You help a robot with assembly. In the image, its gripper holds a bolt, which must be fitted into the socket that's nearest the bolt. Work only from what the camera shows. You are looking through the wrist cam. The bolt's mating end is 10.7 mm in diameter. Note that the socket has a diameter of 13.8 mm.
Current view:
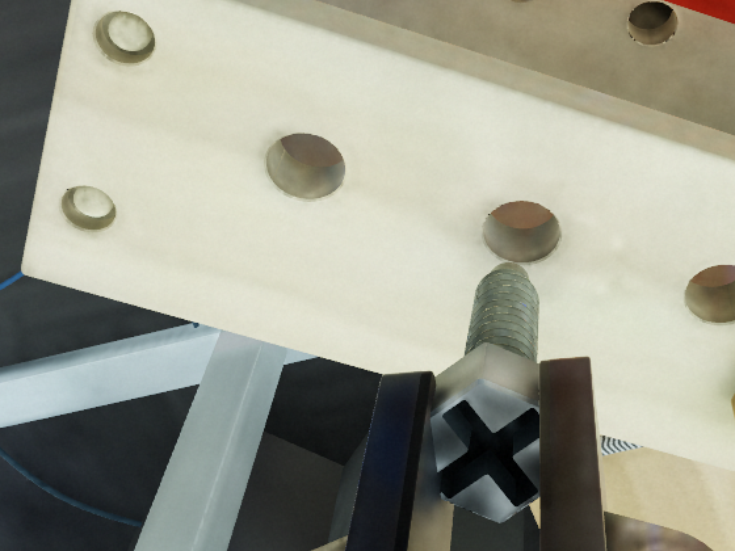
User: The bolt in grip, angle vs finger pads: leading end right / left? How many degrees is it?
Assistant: 0 deg
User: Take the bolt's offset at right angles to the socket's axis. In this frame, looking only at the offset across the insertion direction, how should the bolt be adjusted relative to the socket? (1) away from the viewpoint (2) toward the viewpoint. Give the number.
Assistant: 2
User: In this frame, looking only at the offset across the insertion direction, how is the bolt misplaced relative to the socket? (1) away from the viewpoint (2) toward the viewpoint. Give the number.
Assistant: 1
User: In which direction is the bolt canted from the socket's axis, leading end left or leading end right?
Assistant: right
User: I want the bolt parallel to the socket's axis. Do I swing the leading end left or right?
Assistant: left
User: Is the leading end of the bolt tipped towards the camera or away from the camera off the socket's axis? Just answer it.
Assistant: away
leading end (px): (508, 280)
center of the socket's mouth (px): (521, 233)
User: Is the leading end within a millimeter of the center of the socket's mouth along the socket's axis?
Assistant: no
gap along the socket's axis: 8 mm
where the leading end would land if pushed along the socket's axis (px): (510, 252)
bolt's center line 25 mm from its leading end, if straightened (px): (504, 392)
